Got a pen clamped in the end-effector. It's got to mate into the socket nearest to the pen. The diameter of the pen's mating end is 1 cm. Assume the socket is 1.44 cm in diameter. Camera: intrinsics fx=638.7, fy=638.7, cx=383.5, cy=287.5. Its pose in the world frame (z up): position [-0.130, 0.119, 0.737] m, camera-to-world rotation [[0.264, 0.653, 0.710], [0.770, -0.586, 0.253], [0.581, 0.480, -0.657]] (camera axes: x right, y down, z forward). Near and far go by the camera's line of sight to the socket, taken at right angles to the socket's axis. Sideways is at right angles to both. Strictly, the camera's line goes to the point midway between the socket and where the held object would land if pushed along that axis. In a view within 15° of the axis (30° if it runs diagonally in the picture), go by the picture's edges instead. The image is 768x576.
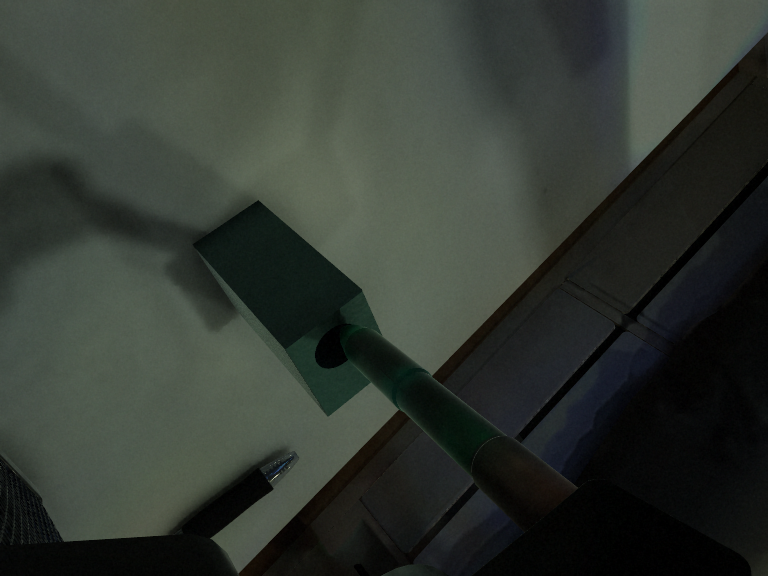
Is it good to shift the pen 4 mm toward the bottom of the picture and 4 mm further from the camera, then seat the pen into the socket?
No. Tilt the pen's back end 22 deg further from the camera, pivoting on its leading end. Then make that move, and push it straight in.
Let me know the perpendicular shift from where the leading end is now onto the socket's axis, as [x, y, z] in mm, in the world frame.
[4.9, -3.4, 0.0]
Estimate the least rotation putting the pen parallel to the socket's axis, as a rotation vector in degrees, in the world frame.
[-3, 22, 0]
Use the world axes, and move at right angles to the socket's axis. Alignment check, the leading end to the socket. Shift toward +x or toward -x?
+x
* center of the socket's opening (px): (337, 346)
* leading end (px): (345, 330)
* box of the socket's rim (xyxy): [315, 323, 359, 368]
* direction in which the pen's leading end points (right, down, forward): [-0.40, -0.24, 0.89]
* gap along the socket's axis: 2 mm
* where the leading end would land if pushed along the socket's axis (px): (342, 327)
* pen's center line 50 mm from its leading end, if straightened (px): (470, 452)
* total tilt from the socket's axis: 22 deg
